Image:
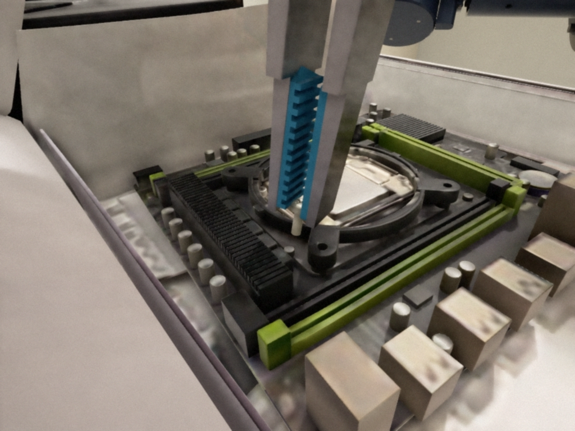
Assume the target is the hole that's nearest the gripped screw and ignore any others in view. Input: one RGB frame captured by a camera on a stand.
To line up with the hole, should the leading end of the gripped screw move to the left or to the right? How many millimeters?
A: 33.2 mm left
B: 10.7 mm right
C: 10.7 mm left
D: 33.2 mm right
B
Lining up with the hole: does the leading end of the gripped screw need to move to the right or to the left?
Right
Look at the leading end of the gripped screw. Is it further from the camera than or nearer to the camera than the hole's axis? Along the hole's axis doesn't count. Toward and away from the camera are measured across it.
Further
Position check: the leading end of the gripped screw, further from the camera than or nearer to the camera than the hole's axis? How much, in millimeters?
Further, 5.6 mm
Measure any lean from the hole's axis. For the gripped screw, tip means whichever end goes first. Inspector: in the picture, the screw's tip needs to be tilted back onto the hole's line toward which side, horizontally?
Right
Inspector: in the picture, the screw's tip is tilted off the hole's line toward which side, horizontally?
Left
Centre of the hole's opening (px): (322, 246)
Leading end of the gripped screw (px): (295, 233)
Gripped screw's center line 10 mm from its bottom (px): (299, 213)
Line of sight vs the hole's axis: 50 deg
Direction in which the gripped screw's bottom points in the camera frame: [-0.12, 0.83, 0.55]
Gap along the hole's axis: 1.9 mm
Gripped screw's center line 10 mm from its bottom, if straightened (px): (295, 213)
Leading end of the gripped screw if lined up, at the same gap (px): (322, 242)
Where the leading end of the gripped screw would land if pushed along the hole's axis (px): (295, 237)
